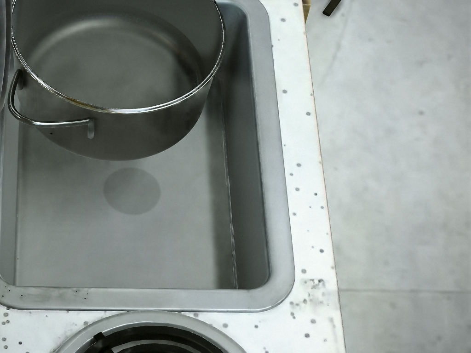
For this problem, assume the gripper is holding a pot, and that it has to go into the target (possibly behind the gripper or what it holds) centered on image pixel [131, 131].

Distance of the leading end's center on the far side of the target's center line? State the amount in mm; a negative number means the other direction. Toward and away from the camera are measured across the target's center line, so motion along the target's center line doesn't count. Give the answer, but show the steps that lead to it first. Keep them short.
Leading end at (110, 91), target at (131, 131)
Gap along the axis ≈ 8.9 mm
Pushed straight in, it lands at (109, 100)
Its miss has a component of 28.2 px further from the camera
Scale that way ≈ 1.26 px/mm
Offset = 28.2 / 1.26 = 22.4 mm
Answer: 22.4
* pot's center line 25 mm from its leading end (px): (113, 66)
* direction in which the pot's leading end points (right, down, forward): [-0.15, 0.58, 0.80]
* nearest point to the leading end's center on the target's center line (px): (133, 123)
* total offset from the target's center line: 27.7 mm
